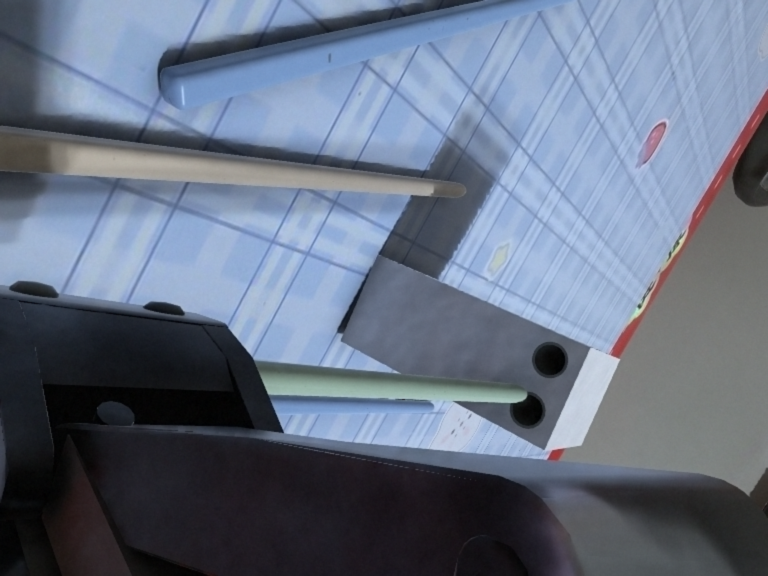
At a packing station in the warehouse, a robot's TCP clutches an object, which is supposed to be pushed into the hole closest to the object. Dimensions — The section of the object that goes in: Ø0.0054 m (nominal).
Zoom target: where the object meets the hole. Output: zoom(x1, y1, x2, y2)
zoom(450, 350, 570, 470)
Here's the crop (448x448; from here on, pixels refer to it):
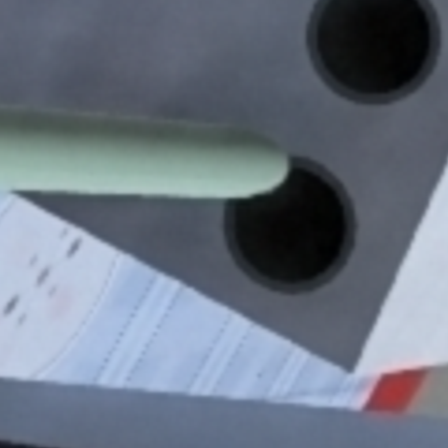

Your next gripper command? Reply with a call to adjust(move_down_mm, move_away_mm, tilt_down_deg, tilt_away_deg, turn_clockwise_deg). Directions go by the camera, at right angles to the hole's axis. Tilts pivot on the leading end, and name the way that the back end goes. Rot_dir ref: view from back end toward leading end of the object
adjust(4.4, -0.1, 0, -18, 0)

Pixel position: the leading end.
(281, 164)

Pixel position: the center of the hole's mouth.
(289, 224)

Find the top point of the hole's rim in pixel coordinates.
(290, 166)

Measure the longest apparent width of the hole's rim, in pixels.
117 px

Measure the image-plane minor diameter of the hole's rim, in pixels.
111 px

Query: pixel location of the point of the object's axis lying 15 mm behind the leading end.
(159, 156)

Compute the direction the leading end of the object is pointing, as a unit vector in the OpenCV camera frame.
[0.72, 0.14, 0.68]

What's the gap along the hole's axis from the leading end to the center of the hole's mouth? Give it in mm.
2 mm

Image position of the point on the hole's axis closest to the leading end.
(281, 224)

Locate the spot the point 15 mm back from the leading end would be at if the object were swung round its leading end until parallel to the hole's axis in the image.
(218, 158)

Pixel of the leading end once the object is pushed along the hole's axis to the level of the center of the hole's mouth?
(289, 165)
